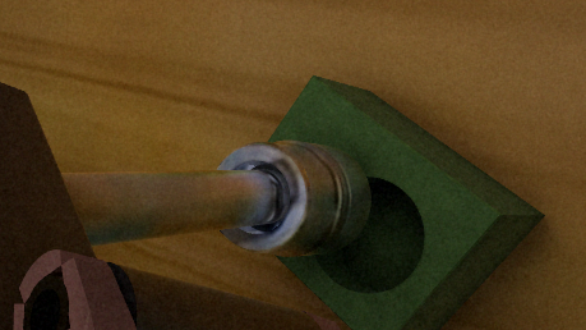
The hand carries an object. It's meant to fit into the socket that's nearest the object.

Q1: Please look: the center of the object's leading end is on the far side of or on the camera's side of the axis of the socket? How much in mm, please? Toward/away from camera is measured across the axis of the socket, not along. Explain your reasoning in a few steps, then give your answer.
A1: Leading end at (317, 199), socket at (364, 234)
Gap along the axis ≈ 3.8 mm
Pushed straight in, it lands at (324, 199)
Its miss has a component of 39.6 px away from the camera
Scale that way ≈ 3.43 px/mm
Offset = 39.6 / 3.43 = 11.5 mm
Answer: far side, 11.5 mm

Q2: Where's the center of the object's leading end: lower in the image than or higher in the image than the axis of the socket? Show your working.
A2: Leading end at (317, 199), socket at (364, 234)
Gap along the axis ≈ 3.8 mm
Pushed straight in, it lands at (324, 199)
Its miss has a component of 35.0 px up in the image
Scale that way ≈ 3.58 px/mm
Offset = 35.0 / 3.58 = 9.8 mm
Answer: higher
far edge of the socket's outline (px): (310, 233)
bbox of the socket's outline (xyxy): [310, 176, 424, 293]
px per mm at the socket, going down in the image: 3.7
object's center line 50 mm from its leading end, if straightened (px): (215, 195)
